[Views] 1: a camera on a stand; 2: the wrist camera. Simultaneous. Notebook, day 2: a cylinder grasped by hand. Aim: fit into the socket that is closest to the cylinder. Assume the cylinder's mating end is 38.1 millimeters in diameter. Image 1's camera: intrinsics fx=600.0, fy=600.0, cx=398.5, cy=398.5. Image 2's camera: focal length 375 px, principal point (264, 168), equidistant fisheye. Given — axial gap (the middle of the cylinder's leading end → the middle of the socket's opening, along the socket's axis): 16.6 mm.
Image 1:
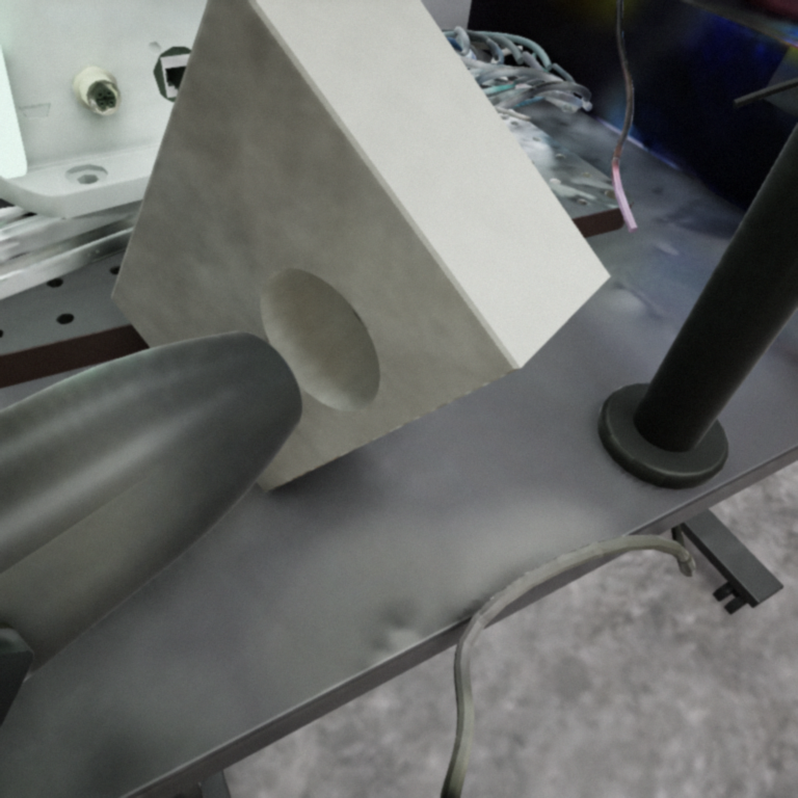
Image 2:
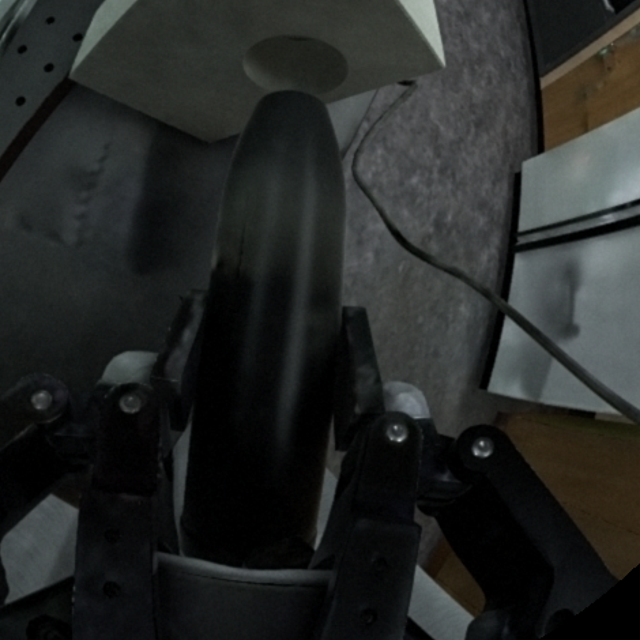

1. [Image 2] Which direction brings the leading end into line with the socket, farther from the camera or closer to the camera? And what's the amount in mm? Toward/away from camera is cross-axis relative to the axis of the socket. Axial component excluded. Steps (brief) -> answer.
Image 2: leading end at (291, 107), socket at (295, 69)
Image 1: leading end at (266, 379), socket at (317, 344)
Let g be the gap along the axis, d the offset away from image 2's camera, and s the offset to the right in image 2
s ≈ -0.1 mm
In image 2 it looks 13.6 mm out along the axis: 0.82 g + 0.58 d = 13.6
In image 1 it looks 0.0 mm across the axis (down is positive): 0.78 d + 0.63 s = 0.0
Solving: g = 16.5 mm, d = 0.1 mm
Answer: 0.1 mm closer

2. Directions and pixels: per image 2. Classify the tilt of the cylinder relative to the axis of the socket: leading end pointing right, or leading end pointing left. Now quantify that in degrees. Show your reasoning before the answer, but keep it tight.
Leading end at (291, 107)
50 mm back along its center line: (279, 252)
If it were straight, that would be at (277, 253)
The difference has a component of 2.4 px right
At about 3.33 px/mm, that's 2.4 / 3.33 = 0.7 mm
Its back end leans asin(0.7 / 50) = 1° that way, so its leading end points left
Answer: 1° left

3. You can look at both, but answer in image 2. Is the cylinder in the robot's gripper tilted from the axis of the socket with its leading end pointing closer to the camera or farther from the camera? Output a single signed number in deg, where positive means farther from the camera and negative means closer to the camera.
3
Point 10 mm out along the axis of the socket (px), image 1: (287, 364)
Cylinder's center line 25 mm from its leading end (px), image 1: (173, 438)
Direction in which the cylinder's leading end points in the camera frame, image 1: [0.60, -0.49, 0.63]
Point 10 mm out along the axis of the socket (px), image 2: (293, 91)
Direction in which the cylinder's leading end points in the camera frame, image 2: [0.10, -0.92, 0.39]
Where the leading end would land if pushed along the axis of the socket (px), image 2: (295, 69)
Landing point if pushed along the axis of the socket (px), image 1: (316, 344)

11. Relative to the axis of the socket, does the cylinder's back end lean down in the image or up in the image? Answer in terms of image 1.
Up

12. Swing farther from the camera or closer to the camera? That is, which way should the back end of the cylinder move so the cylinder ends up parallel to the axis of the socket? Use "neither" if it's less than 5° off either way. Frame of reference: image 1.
neither
